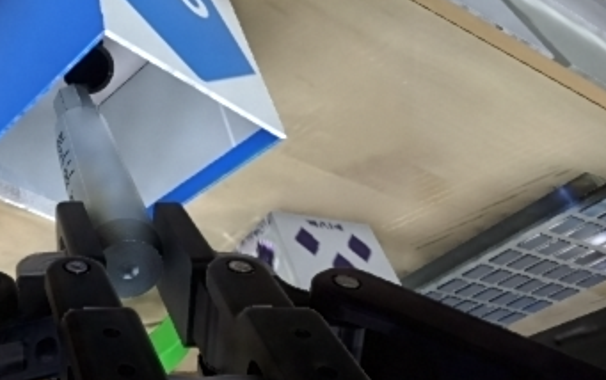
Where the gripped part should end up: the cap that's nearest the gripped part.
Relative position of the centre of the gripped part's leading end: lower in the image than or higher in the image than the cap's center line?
Lower

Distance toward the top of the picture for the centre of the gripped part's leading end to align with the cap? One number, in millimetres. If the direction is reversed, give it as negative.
14

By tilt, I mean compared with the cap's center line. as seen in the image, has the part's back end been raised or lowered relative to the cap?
it's been lowered.

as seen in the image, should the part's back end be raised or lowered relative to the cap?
it should be raised.

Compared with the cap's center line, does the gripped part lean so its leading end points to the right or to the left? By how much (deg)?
2.3° left

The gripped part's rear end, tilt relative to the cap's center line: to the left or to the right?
Right
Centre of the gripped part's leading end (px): (72, 102)
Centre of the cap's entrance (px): (88, 68)
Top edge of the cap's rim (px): (88, 46)
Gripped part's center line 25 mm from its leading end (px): (80, 124)
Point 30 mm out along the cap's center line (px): (97, 72)

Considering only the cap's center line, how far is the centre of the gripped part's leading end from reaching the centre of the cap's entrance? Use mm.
Can't tell exactly from nearly end-on: roughly 0 to 21 mm. A look from the side would settle it.
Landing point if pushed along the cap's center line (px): (71, 101)
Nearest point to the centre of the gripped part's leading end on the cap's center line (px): (89, 68)
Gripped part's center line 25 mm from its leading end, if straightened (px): (77, 109)
